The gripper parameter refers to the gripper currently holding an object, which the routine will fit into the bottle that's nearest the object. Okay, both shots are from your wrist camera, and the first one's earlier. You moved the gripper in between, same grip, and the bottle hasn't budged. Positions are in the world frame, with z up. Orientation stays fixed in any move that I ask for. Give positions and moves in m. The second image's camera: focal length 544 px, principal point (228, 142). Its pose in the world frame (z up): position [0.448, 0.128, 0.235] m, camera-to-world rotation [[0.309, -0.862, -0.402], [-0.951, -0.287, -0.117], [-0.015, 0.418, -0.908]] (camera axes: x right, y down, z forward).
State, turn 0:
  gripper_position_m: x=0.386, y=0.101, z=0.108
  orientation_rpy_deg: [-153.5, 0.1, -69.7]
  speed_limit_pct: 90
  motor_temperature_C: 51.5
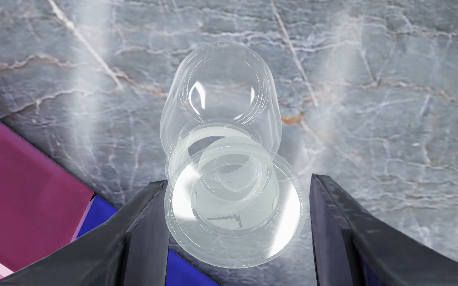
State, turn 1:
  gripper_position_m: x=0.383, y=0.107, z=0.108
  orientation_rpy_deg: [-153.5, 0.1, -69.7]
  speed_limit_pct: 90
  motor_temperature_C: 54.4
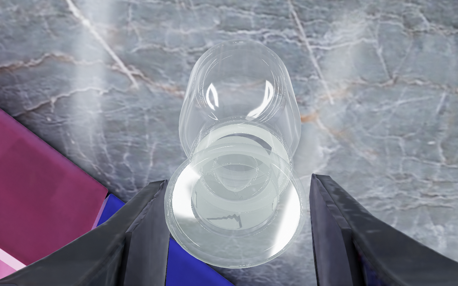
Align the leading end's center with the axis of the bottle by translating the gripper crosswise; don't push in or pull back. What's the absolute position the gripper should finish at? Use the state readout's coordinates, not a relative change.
x=0.379, y=0.104, z=0.108
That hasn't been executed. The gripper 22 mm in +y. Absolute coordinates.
x=0.383, y=0.129, z=0.108
